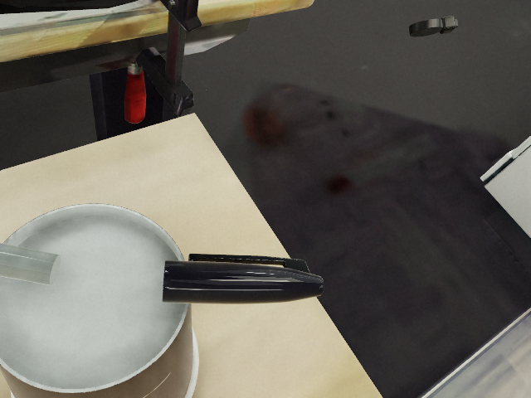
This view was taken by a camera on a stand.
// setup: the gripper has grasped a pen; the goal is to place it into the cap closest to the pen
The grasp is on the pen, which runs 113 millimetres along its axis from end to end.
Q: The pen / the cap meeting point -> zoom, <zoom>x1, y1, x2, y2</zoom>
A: <zoom>0, 108, 290, 398</zoom>
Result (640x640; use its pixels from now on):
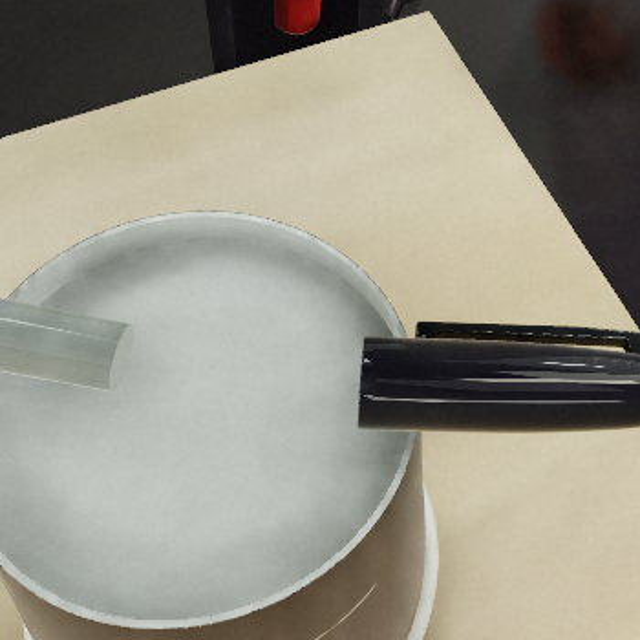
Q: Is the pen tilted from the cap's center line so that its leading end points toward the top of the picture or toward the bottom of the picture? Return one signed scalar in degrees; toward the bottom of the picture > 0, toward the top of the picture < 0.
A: 9.1
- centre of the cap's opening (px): (360, 382)
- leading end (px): (122, 357)
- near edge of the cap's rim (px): (360, 383)
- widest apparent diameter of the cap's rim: 76 px
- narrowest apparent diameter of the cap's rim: 0 px
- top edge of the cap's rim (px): (362, 344)
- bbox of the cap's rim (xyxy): [357, 345, 362, 420]
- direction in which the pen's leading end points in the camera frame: [0.96, 0.22, 0.18]
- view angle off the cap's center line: 89.9°
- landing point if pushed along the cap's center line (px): (361, 365)
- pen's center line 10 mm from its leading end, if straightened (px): (38, 354)
